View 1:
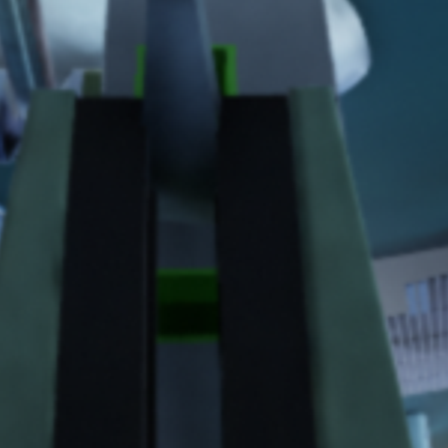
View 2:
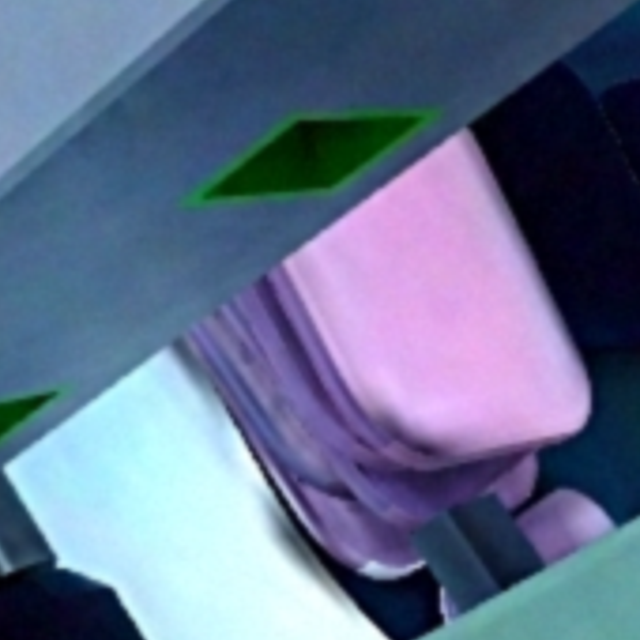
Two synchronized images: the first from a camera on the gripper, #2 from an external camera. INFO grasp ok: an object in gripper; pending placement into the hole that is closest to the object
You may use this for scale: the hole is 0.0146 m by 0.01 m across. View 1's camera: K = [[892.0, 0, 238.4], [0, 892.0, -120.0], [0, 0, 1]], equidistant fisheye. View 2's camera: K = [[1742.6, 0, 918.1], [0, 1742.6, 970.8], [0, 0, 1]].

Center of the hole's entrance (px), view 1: [192, 305]
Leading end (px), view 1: [188, 209]
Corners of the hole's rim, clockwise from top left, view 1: [143, 275], [239, 273], [242, 334], [143, 336]
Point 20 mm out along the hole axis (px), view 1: [191, 255]
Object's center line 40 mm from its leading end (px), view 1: [178, 59]
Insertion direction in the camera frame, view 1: [-0.04, 0.73, 0.69]
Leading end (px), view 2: [451, 513]
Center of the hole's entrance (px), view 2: [316, 156]
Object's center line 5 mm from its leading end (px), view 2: [491, 572]
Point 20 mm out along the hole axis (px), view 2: [466, 428]
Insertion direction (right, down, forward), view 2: [-0.45, -0.85, -0.26]
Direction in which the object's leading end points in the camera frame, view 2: [-0.53, -0.81, -0.23]
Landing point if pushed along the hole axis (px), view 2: [271, 191]
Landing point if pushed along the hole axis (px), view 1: [190, 276]
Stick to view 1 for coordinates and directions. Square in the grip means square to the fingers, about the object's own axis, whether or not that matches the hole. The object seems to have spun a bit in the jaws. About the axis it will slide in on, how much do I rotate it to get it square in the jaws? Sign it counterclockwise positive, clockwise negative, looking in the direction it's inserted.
6°
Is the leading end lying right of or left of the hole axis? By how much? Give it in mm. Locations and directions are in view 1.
Left, 0.2 mm
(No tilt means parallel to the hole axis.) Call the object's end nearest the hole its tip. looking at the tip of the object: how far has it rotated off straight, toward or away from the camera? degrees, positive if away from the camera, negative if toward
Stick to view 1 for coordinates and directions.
+6°
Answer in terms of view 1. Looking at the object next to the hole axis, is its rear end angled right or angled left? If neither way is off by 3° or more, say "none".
none
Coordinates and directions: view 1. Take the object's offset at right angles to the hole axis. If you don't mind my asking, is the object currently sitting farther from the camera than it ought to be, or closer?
farther
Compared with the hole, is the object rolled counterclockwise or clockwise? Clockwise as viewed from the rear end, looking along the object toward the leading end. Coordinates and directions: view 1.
Clockwise
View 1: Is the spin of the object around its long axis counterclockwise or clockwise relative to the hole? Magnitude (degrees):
Clockwise, 7°
